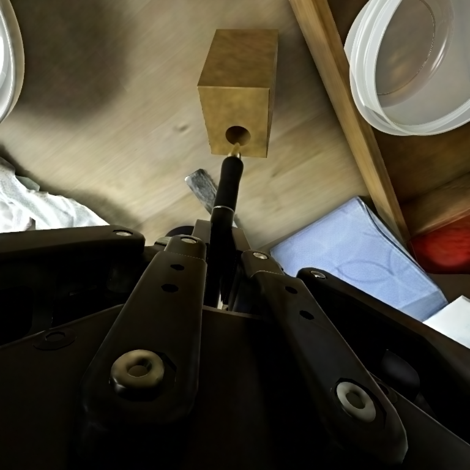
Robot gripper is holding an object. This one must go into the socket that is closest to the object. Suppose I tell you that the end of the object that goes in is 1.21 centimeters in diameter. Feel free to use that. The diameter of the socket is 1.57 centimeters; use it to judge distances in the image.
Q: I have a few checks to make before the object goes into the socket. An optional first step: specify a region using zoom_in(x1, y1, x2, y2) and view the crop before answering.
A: zoom_in(180, 90, 300, 210)
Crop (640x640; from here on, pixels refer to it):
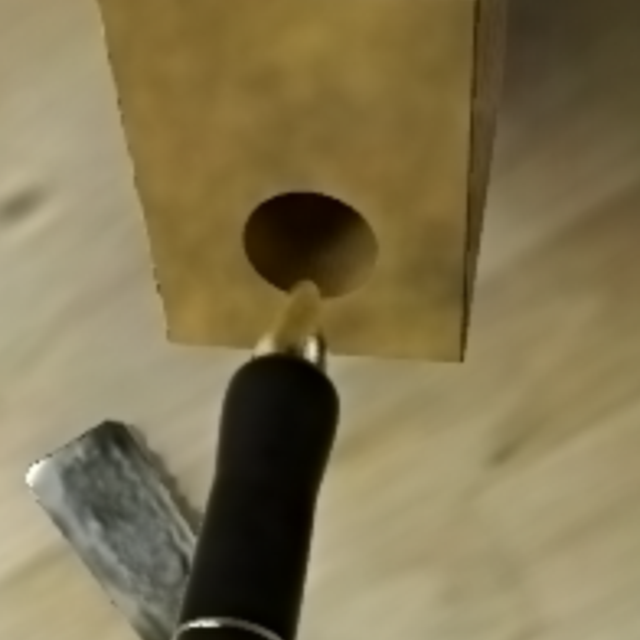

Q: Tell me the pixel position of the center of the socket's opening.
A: [310, 247]

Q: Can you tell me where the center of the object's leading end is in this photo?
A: [305, 288]

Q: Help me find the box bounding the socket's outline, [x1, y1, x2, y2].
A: [243, 191, 378, 299]

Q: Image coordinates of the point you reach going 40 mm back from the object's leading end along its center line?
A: [243, 595]

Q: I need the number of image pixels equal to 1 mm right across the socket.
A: 8.7

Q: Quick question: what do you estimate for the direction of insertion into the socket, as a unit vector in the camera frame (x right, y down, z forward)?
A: [0.16, -0.89, 0.44]

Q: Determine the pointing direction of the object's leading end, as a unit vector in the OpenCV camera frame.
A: [0.15, -0.89, 0.43]

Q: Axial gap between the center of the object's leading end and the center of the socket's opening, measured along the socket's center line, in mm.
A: 11.0 mm

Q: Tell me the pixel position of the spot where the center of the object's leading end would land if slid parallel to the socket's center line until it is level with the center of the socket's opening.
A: [320, 215]

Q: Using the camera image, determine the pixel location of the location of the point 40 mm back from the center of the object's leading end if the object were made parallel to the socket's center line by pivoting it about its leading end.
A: [242, 594]

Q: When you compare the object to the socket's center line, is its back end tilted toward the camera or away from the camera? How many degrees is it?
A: 0°

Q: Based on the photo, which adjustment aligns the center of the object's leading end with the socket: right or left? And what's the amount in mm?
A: Left, 0.4 mm

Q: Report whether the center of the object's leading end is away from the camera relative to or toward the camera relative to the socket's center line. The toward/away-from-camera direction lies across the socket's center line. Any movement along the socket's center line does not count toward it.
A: Toward

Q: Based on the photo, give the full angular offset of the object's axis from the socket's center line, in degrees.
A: 0°
